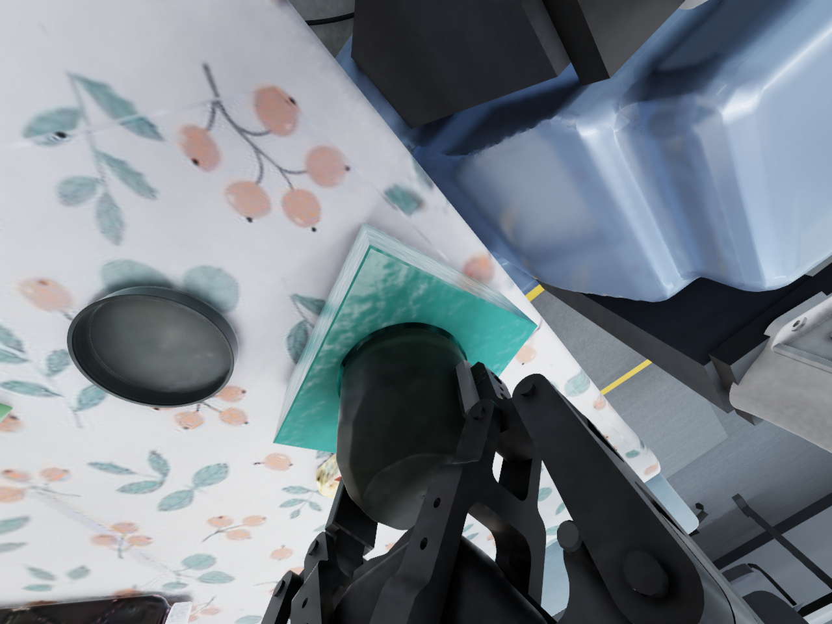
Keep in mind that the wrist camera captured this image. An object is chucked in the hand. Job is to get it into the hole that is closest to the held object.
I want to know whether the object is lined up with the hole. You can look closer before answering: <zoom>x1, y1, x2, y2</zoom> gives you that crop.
<zoom>280, 280, 540, 540</zoom>
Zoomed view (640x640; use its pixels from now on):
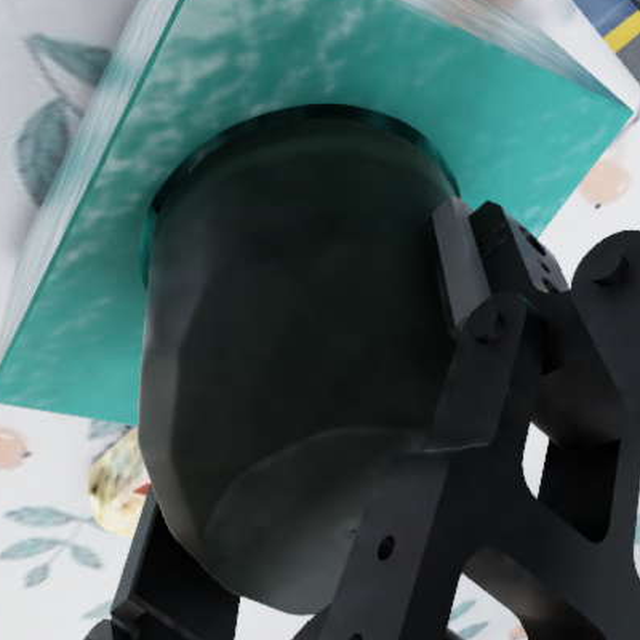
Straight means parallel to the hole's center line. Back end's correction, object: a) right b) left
a
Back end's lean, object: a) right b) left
b
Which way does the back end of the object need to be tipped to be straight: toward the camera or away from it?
The back end needs to be tipped away from the camera.
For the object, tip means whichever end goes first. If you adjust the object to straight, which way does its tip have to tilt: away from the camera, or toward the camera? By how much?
Toward the camera, 4 degrees
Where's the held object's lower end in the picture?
(311, 257)
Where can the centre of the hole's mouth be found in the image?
(307, 245)
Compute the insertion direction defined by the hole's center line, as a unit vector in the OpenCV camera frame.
[-0.21, -0.46, 0.86]
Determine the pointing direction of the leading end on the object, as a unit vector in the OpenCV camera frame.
[-0.12, -0.43, 0.90]
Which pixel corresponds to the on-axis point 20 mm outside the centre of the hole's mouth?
(323, 304)
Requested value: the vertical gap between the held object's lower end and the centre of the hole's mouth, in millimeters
5
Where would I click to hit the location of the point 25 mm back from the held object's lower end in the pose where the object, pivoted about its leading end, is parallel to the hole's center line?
(333, 335)
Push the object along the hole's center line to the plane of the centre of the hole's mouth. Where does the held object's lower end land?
(308, 244)
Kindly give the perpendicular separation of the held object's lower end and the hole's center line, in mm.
0
